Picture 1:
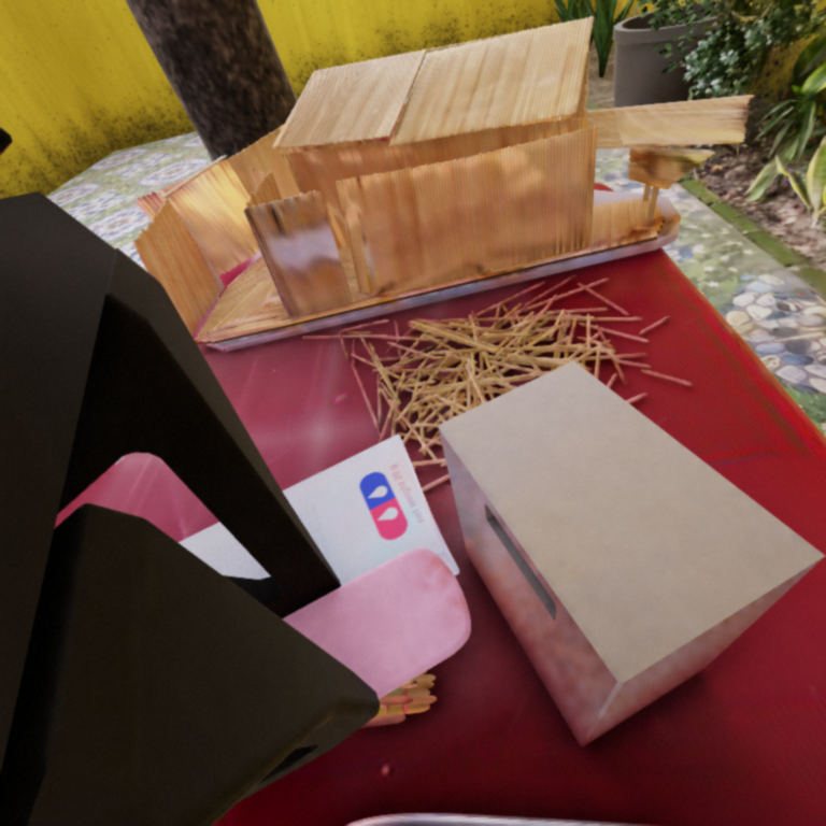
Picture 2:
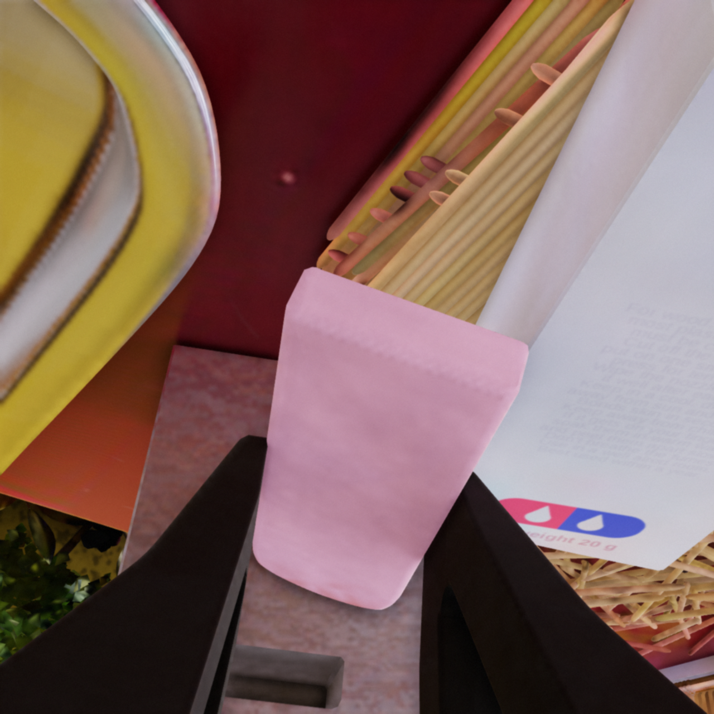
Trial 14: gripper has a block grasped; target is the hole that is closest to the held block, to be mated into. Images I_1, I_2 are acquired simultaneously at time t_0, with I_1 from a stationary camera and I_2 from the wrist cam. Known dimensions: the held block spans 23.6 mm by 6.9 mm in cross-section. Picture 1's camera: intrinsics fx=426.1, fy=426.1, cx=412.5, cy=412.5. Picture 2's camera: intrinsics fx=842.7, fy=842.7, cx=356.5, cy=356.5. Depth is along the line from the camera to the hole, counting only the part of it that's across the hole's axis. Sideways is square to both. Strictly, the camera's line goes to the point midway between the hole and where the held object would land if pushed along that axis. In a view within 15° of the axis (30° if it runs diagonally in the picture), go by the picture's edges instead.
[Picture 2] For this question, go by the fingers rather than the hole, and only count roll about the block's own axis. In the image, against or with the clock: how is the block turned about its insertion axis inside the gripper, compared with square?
with the clock
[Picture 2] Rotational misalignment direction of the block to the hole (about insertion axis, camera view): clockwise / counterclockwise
clockwise
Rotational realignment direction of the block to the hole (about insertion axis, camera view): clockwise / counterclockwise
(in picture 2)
counterclockwise
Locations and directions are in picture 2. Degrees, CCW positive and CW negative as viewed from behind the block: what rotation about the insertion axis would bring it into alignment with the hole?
14.2°
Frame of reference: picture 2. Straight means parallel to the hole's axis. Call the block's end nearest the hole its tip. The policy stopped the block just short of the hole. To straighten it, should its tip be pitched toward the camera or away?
Its tip should be pitched away from the camera.
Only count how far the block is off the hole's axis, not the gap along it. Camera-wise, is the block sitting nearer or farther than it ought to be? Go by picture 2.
farther
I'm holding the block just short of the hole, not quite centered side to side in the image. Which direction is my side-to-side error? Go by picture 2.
Rightward.
